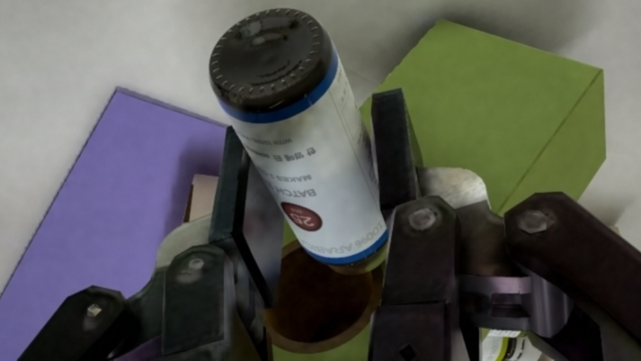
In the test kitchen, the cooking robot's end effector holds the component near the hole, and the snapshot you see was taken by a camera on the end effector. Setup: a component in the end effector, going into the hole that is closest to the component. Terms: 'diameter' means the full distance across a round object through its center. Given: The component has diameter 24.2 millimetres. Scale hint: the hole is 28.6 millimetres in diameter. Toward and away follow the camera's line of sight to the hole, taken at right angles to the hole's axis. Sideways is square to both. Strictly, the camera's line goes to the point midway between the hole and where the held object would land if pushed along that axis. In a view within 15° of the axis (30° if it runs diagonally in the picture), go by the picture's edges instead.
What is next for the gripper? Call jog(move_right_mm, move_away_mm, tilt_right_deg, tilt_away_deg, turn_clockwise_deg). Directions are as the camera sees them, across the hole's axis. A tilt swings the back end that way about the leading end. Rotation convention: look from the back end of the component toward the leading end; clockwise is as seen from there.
jog(-13.9, -1.8, 2, 4, 0)
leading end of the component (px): (356, 241)
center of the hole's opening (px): (316, 289)
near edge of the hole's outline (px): (336, 336)
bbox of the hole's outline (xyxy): [262, 241, 372, 342]
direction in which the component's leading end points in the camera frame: [0.25, 0.63, 0.74]
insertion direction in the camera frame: [0.24, 0.68, 0.69]
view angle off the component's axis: 33.0 degrees
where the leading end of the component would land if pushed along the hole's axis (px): (364, 260)
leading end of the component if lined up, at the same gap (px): (307, 271)
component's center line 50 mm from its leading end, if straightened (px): (300, 102)
